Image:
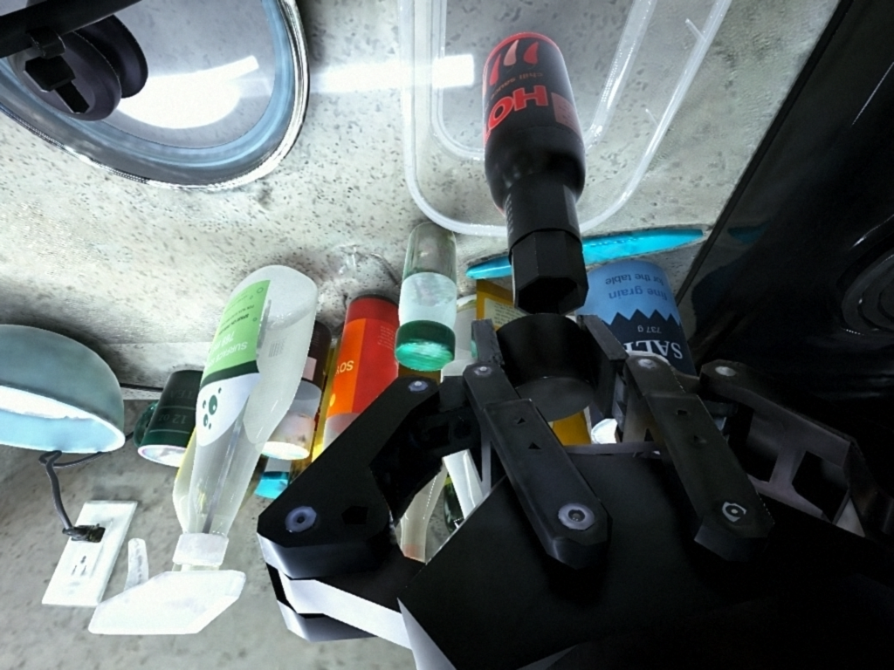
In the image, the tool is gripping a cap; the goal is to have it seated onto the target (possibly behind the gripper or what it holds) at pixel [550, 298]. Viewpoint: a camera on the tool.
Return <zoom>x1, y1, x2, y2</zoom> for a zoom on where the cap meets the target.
<zoom>450, 250, 650, 450</zoom>
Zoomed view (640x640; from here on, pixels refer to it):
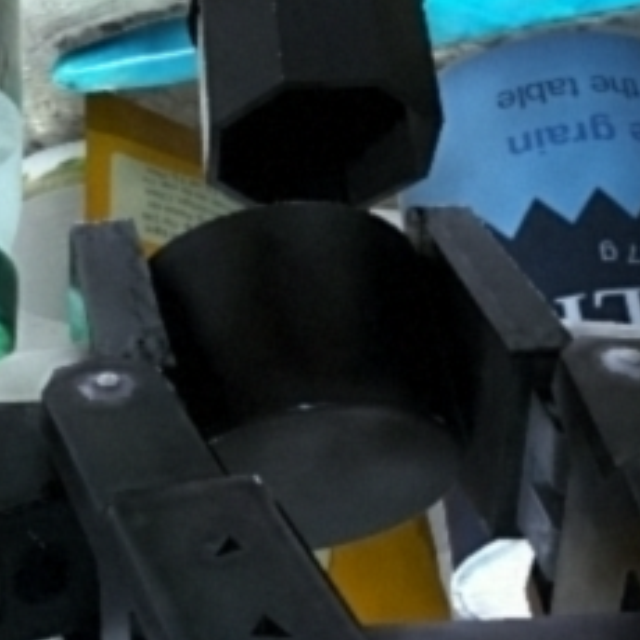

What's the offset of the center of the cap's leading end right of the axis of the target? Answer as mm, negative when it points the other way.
-7.7

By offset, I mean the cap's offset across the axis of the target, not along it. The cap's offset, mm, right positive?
-7.7 mm

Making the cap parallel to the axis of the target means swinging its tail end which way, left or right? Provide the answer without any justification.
left

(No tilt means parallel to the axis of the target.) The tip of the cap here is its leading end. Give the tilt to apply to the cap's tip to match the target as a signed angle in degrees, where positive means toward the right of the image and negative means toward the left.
+5°

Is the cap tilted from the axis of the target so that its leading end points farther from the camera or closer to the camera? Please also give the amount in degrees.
farther, 4 degrees

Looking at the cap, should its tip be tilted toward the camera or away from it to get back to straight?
toward

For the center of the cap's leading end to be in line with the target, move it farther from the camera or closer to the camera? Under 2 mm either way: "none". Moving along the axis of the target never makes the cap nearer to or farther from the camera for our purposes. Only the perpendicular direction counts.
closer

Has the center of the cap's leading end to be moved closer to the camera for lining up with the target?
yes
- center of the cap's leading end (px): (268, 294)
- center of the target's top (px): (321, 153)
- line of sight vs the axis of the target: 54 degrees
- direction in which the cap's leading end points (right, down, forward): [-0.04, -0.79, 0.61]
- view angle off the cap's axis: 55 degrees
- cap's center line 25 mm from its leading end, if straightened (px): (285, 494)
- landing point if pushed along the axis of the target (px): (257, 173)
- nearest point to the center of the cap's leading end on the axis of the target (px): (335, 276)
